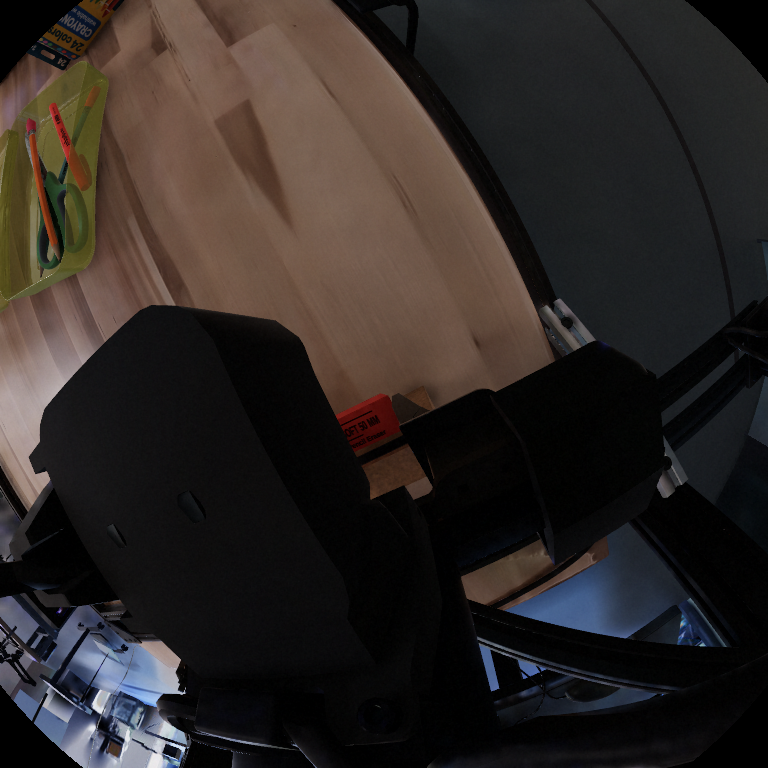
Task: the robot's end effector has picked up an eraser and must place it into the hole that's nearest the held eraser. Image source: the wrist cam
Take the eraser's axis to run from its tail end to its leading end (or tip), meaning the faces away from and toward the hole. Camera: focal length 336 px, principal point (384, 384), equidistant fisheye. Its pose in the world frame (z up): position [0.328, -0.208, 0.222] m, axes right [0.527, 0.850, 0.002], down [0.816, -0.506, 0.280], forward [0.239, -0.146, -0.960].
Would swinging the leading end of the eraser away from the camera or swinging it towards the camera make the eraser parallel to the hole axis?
Towards
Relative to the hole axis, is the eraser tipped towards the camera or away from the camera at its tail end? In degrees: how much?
Towards, 5 degrees
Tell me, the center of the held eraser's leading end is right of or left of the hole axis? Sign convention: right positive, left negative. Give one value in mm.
0
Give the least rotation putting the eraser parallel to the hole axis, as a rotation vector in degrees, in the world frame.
[0, -5, 2]
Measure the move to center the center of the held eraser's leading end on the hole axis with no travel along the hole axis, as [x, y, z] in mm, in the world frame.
[0.0, -0.3, -0.1]
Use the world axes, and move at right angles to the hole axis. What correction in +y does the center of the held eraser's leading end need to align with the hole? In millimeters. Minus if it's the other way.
0
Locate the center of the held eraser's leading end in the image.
(366, 443)
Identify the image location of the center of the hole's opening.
(373, 454)
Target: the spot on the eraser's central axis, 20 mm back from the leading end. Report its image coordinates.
(347, 411)
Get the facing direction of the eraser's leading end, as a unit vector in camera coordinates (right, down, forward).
[0.45, 0.83, 0.33]
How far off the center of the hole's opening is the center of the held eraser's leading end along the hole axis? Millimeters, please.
7 mm
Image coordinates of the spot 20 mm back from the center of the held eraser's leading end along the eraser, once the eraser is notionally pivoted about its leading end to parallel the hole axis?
(346, 411)
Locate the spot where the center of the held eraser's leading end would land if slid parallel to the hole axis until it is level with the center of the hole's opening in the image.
(373, 454)
